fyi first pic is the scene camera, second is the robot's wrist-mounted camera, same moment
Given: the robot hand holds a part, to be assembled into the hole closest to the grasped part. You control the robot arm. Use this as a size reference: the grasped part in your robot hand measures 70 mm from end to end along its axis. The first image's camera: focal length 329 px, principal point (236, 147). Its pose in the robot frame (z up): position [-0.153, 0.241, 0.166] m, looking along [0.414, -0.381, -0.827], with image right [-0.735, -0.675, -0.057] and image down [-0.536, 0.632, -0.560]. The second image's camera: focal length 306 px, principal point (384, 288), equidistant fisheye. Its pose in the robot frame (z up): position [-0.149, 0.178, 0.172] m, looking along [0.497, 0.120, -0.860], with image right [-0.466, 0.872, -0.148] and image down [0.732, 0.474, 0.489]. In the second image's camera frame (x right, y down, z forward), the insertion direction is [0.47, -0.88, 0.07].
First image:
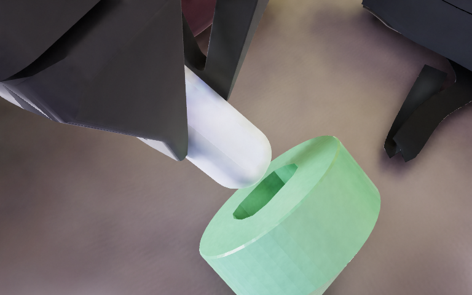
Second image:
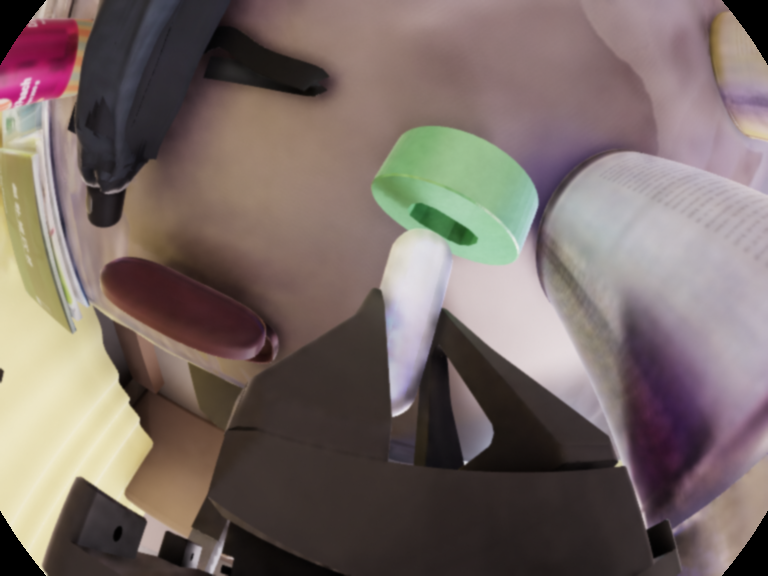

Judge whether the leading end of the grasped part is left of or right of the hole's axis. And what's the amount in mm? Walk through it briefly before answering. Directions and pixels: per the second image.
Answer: Leading end at (428, 232), hole at (442, 225)
Gap along the axis ≈ 4.8 mm
Pushed straight in, it lands at (433, 221)
Its miss has a component of 9.5 px left
Scale that way ≈ 2.65 px/mm
Offset = 9.5 / 2.65 = 3.6 mm
Final answer: Left, 3.6 mm

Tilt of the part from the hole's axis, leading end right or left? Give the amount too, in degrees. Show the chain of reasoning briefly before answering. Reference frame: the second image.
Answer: Leading end at (428, 232)
50 mm back along its center line: (392, 363)
If it were straight, that would be at (364, 352)
The difference has a component of 29.4 px right
At about 2.77 px/mm, that's 29.4 / 2.77 = 10.6 mm
Its tail end leans asin(10.6 / 50) = 12° that way, so its leading end points left
Final answer: Left, 12 degrees
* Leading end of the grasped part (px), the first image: (260, 174)
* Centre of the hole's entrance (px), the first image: (264, 190)
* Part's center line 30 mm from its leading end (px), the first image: (196, 121)
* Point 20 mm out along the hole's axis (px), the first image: (228, 147)
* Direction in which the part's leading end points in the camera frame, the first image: [0.75, 0.62, 0.24]
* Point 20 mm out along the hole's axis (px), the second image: (418, 271)
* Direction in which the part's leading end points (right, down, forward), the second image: [0.27, -0.96, 0.10]
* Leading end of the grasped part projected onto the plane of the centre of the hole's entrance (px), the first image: (269, 184)

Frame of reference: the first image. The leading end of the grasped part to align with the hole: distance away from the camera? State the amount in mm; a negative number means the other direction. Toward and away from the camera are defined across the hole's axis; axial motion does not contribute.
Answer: -2.4

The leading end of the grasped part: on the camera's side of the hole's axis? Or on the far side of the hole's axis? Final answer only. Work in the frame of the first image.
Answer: Far side
